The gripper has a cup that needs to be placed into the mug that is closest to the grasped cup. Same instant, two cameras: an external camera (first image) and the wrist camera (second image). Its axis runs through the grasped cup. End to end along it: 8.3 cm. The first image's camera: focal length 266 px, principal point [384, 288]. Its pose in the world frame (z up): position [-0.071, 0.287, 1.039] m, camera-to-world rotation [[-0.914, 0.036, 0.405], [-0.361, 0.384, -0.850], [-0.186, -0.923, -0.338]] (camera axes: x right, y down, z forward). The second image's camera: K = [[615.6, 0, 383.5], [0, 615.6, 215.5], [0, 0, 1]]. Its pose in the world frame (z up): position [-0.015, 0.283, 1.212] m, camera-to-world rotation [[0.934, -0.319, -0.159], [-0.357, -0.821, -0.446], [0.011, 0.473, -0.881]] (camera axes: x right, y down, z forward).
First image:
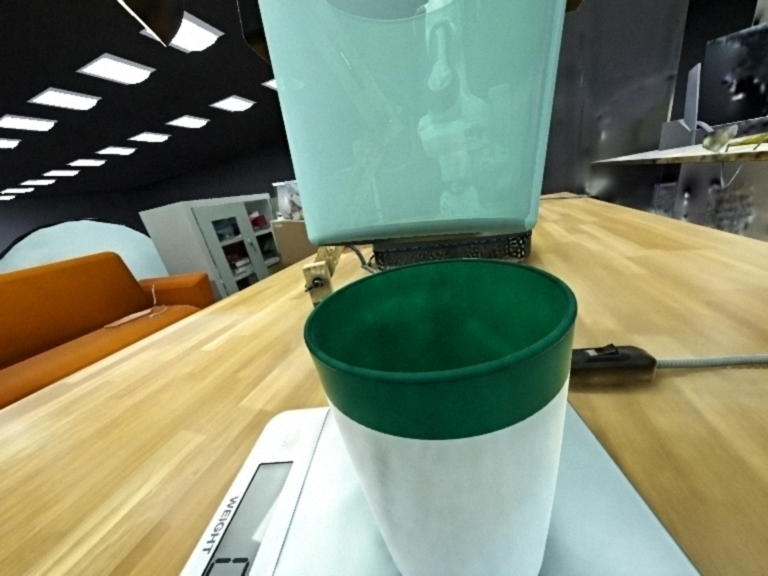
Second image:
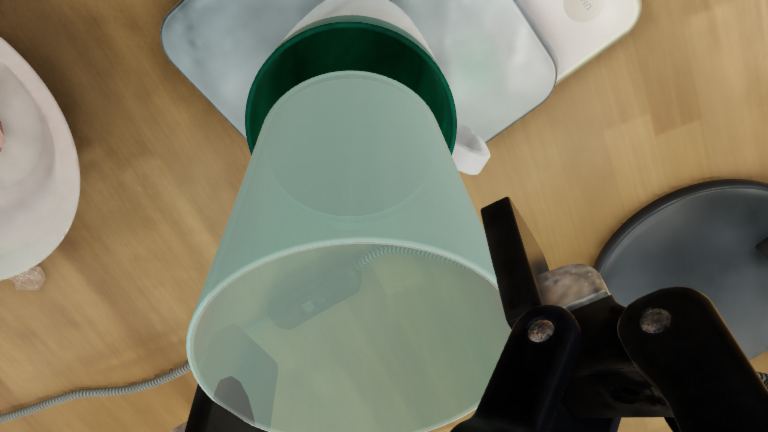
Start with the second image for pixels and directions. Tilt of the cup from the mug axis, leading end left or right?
Left
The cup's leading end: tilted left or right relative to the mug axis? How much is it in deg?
Left, 4°
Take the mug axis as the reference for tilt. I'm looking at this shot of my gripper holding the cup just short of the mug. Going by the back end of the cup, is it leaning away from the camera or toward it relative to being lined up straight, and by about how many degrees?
Away from the camera, 13°
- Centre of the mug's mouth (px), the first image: [426, 294]
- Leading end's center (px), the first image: [416, 240]
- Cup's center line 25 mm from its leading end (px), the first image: [412, 146]
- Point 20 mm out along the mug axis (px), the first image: [416, 229]
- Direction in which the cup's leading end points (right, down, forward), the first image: [0.06, 0.99, 0.14]
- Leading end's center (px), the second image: [350, 149]
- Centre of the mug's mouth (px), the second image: [351, 131]
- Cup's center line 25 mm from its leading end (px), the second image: [352, 198]
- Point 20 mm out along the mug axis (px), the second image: [349, 153]
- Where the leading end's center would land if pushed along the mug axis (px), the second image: [352, 130]
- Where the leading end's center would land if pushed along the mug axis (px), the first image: [424, 294]
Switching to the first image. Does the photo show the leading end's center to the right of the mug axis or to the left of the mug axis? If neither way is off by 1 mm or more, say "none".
none
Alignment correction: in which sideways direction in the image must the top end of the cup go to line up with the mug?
Left
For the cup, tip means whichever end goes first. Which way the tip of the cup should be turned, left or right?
It should be turned to the right.
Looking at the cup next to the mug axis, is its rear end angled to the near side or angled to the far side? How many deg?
Far side, 13°
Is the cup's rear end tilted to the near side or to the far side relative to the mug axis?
Far side
